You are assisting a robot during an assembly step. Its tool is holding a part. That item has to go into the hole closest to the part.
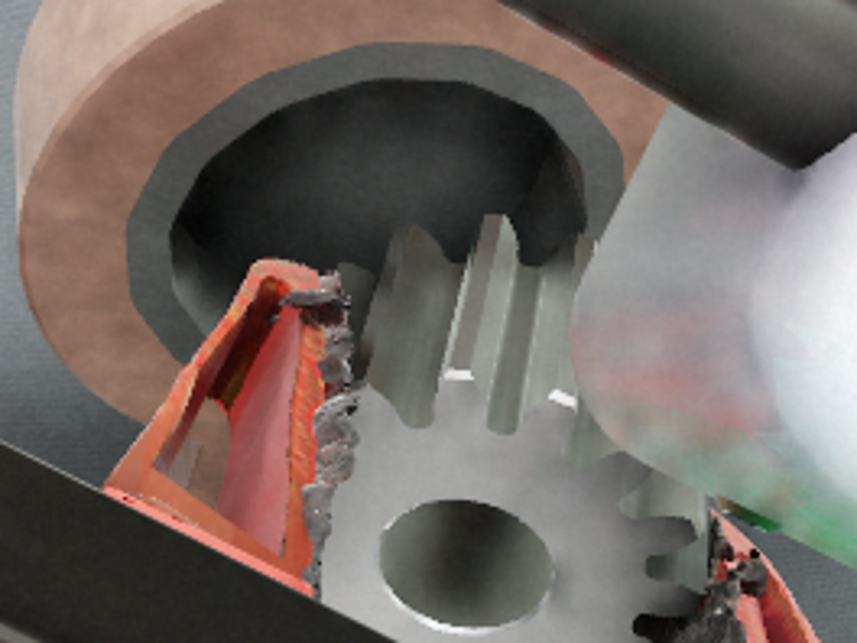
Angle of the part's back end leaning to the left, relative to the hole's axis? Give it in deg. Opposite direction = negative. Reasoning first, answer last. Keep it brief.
Leading end at (497, 393)
20 mm back along its center line: (471, 528)
If it were straight, that would be at (544, 558)
The difference has a component of 62.7 px to the left
At about 11.01 px/mm, that's 62.7 / 11.01 = 5.7 mm
Its back end leans asin(5.7 / 20) = 17° that way, so its leading end points to the right
Answer: +17
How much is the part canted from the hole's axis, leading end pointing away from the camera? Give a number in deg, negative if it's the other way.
+16
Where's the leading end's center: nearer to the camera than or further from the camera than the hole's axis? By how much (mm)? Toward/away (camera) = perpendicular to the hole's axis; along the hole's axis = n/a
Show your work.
Leading end at (497, 393), hole at (382, 243)
Gap along the axis ≈ 20.2 mm
Pushed straight in, it lands at (457, 251)
Its miss has a component of 27.4 px further from the camera
Scale that way ≈ 6.46 px/mm
Offset = 27.4 / 6.46 = 4.2 mm
Answer: further, 4.2 mm
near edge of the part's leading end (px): (470, 211)
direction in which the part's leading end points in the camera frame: [0.12, -0.53, 0.84]
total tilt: 23°
